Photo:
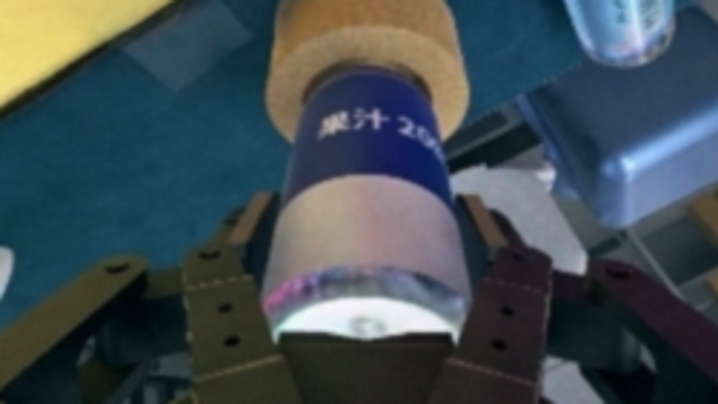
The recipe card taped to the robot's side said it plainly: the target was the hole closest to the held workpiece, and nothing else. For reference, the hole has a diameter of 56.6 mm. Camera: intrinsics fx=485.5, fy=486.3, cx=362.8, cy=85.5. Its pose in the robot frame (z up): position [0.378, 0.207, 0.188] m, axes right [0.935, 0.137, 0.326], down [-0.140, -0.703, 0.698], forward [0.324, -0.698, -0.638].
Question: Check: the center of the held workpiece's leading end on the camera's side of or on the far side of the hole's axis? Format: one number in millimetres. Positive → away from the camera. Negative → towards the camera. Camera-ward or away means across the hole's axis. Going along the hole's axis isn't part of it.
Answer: -2.6

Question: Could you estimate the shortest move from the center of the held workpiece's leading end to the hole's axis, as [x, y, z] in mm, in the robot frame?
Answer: [0.2, -2.6, 0.1]

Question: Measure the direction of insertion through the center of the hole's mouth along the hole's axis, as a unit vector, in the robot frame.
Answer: [0.32, 0.00, -0.95]

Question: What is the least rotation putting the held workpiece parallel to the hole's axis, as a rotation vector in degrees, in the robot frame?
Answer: [12, 3, 4]

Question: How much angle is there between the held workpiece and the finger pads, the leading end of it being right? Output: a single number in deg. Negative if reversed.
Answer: 0

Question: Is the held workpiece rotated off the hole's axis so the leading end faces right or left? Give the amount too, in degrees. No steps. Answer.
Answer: Right, 1°

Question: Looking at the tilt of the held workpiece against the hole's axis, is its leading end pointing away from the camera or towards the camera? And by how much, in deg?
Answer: Away, 13°

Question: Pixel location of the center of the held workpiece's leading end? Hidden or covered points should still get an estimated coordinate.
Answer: [367, 116]

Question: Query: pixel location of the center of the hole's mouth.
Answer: [367, 106]

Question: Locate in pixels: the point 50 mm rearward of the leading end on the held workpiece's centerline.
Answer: [367, 204]

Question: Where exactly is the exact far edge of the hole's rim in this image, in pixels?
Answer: [367, 147]

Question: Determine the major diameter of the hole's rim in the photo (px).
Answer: 131 px

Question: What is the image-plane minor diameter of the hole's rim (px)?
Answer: 89 px

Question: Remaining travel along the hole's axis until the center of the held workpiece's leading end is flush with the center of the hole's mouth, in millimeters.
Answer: 8.0 mm

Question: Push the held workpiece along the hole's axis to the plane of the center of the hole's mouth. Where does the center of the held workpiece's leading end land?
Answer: [367, 102]

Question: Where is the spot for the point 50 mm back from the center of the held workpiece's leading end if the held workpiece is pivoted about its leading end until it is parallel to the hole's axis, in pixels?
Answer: [369, 225]
